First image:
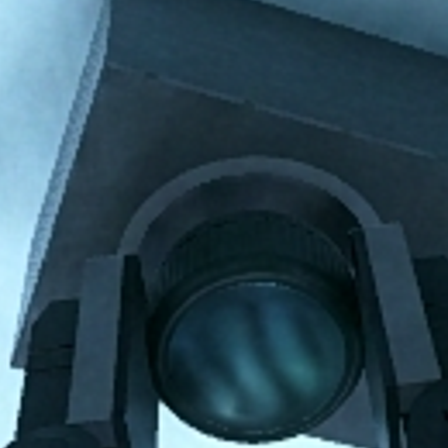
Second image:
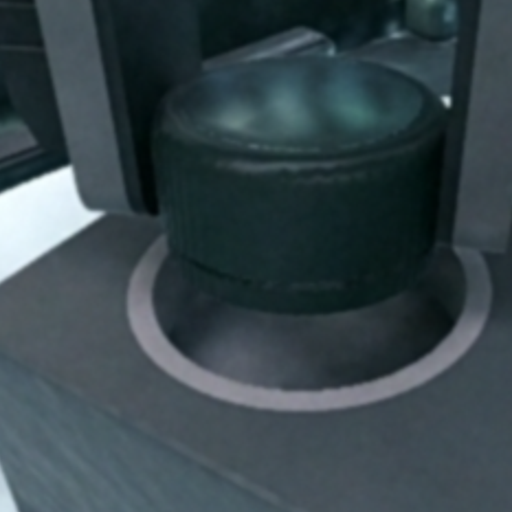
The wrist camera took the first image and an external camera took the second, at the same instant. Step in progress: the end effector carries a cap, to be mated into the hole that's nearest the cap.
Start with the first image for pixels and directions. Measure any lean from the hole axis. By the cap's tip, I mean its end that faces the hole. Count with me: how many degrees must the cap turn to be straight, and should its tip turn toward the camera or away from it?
5 degrees, toward the camera.
